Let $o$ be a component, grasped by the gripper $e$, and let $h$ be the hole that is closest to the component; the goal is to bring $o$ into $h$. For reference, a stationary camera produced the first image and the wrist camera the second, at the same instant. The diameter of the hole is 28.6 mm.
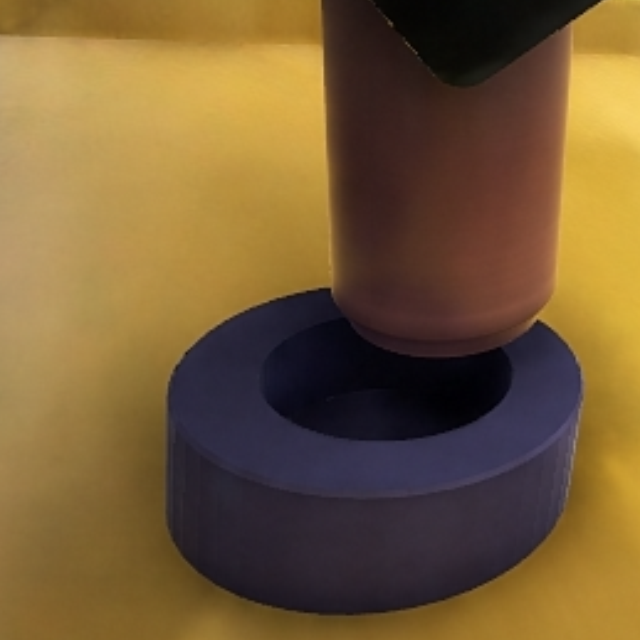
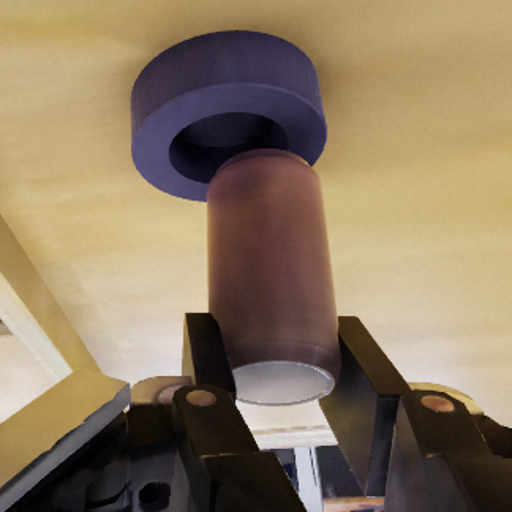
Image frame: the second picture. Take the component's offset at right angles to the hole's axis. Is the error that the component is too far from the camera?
Yes

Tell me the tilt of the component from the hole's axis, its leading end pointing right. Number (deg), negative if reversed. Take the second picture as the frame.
3

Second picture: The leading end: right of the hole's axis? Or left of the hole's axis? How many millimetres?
7.5 mm right

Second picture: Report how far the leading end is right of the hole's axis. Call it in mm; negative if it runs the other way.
7.5

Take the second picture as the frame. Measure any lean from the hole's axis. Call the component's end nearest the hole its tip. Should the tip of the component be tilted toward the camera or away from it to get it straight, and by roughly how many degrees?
Toward the camera, 5°
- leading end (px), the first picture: (447, 304)
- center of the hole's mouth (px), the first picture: (391, 371)
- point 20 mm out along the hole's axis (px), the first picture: (404, 224)
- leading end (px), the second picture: (262, 180)
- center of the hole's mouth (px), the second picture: (227, 150)
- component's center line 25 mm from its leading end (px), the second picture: (268, 266)
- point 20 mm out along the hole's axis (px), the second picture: (234, 221)
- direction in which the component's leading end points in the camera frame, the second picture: [0.07, -0.84, 0.54]
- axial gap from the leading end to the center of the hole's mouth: 4.2 mm
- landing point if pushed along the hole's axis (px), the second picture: (260, 166)
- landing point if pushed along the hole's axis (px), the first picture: (444, 332)
